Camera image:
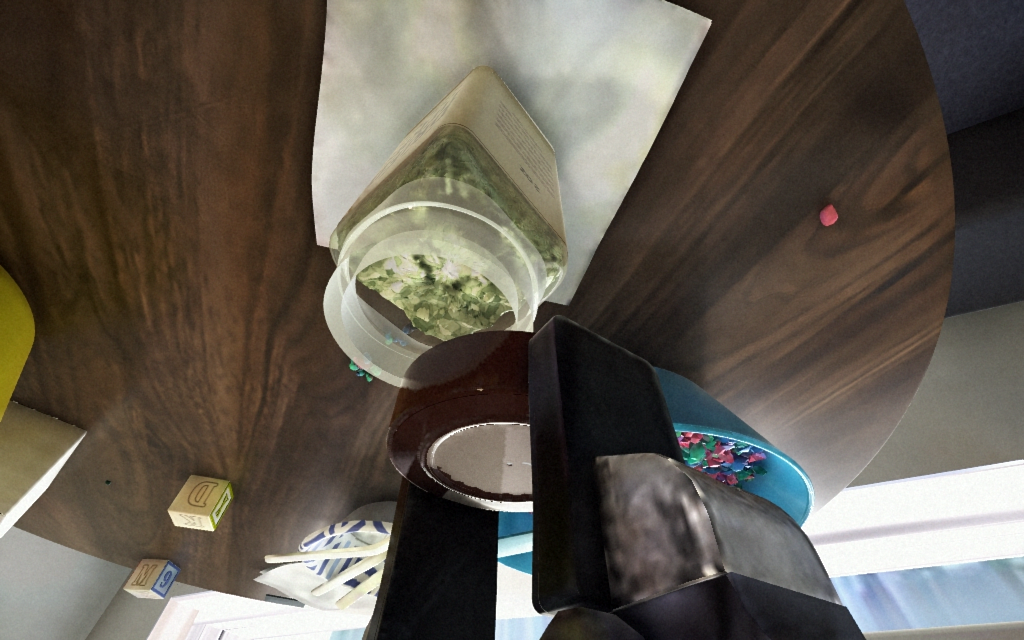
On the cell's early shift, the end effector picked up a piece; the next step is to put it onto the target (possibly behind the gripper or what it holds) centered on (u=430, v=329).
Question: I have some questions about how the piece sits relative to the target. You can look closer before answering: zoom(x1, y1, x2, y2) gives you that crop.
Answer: zoom(130, 70, 700, 640)
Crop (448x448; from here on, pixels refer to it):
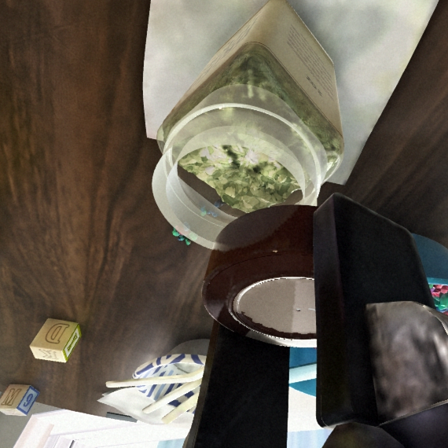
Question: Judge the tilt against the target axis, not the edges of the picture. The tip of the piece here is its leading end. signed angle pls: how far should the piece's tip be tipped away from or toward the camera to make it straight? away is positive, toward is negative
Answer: +3°
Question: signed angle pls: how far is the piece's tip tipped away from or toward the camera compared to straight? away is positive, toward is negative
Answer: -3°
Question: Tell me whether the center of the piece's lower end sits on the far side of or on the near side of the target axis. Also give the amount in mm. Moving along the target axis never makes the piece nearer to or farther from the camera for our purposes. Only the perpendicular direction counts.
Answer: Far side, 15 mm
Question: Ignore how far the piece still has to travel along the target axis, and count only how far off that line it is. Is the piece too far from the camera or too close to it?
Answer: Too far from the camera, by 15 mm.
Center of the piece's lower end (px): (300, 264)
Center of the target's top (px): (235, 203)
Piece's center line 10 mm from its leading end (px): (298, 300)
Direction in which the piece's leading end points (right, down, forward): [0.04, -0.69, 0.73]
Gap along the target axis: 4 mm
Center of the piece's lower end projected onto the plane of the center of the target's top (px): (300, 254)
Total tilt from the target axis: 3°
